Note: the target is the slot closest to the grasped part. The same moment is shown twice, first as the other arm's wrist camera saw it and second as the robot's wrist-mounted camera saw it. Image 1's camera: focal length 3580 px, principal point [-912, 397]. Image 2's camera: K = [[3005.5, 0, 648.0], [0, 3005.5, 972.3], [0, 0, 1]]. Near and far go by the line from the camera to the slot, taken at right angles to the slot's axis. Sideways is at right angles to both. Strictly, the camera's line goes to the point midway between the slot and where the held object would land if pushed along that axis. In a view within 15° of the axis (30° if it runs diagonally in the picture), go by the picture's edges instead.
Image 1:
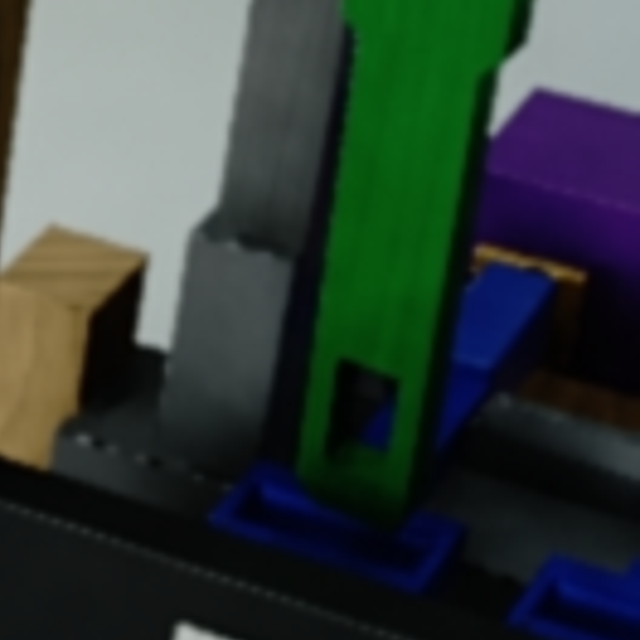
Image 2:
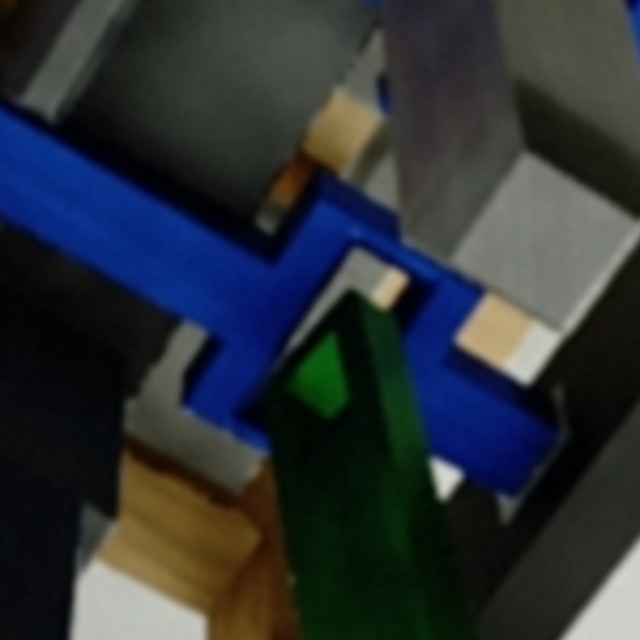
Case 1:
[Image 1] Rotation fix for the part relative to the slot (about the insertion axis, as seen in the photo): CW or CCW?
CCW
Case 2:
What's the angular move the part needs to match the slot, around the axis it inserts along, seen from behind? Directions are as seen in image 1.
7 degrees counterclockwise
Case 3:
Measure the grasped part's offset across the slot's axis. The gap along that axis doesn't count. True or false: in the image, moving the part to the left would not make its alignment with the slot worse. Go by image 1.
True
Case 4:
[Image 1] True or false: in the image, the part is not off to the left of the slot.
True
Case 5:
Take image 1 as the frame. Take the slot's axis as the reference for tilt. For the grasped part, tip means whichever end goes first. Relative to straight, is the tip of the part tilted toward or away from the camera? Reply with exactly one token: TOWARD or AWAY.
AWAY
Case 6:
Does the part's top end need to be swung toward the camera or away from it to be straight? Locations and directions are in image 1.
The top end needs to be swung away from the camera.
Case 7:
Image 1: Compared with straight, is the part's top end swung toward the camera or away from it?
The top end is swung toward the camera.
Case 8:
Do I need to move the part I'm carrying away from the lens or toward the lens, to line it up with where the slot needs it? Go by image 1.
I need to move it toward the lens.
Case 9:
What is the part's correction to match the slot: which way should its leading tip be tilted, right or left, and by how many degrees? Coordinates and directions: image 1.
Left, 2 degrees
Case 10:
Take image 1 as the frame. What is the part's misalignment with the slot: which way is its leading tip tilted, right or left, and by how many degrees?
Right, 2 degrees
